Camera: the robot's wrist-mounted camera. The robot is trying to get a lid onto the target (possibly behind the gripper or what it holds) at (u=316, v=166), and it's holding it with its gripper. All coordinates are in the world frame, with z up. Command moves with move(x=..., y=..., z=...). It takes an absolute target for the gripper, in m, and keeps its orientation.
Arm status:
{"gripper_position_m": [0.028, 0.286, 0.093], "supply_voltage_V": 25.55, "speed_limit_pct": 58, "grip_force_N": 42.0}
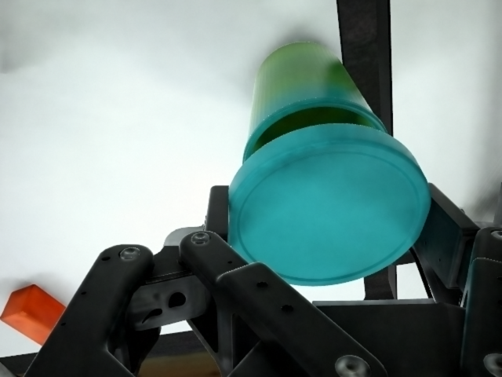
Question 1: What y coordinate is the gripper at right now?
0.286
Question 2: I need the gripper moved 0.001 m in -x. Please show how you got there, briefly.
Now at [0.028, 0.286, 0.093]
Move by [-0.001, 0.000, 0.000]
x: 0.028 - 0.001 = 0.027
y: 0.286 + 0.000 = 0.286
z: 0.093 + 0.000 = 0.093
So: move(x=0.027, y=0.286, z=0.093)
